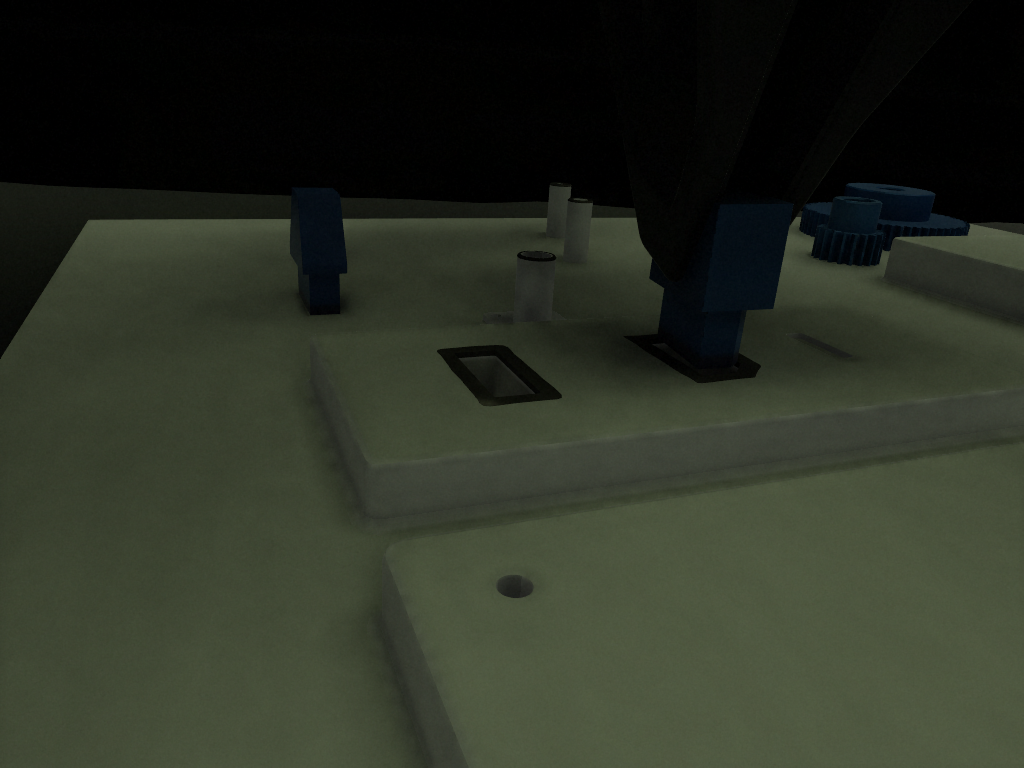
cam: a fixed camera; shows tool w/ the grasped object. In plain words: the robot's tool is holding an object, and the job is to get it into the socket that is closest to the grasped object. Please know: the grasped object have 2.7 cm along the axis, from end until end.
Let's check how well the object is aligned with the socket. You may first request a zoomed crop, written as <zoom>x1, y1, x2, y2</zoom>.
<zoom>580, 170, 830, 420</zoom>
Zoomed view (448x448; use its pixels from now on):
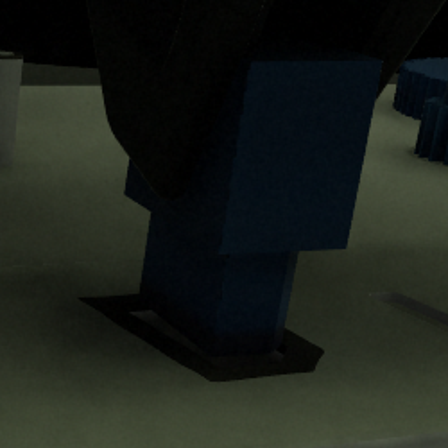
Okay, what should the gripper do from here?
It's lined up and straight, so slide it straight in.
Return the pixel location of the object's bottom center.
(211, 325)
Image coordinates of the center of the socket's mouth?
(209, 330)
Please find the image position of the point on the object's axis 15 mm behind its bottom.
(234, 172)
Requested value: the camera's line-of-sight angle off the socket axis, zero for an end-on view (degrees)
72.2°
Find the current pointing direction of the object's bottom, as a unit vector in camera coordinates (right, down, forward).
[-0.05, 0.93, 0.37]
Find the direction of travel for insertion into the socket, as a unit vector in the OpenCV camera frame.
[-0.06, 0.93, 0.37]
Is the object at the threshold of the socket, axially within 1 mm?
yes
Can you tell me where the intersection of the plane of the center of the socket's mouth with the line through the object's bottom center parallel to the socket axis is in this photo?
(210, 329)
